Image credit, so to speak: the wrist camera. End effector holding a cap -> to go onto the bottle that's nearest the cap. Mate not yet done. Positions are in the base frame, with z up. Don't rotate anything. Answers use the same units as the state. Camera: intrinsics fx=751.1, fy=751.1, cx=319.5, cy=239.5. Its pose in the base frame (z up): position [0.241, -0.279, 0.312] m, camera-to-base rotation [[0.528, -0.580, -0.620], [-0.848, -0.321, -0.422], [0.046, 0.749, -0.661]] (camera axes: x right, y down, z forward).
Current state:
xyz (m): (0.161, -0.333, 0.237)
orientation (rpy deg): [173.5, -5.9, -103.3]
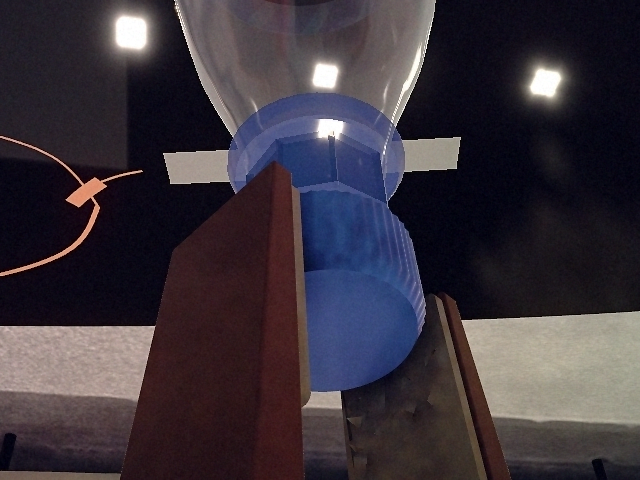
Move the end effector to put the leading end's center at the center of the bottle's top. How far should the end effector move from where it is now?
(0.002, 0.002, -0.004)

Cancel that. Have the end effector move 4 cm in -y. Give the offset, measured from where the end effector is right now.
(0.000, -0.040, 0.000)
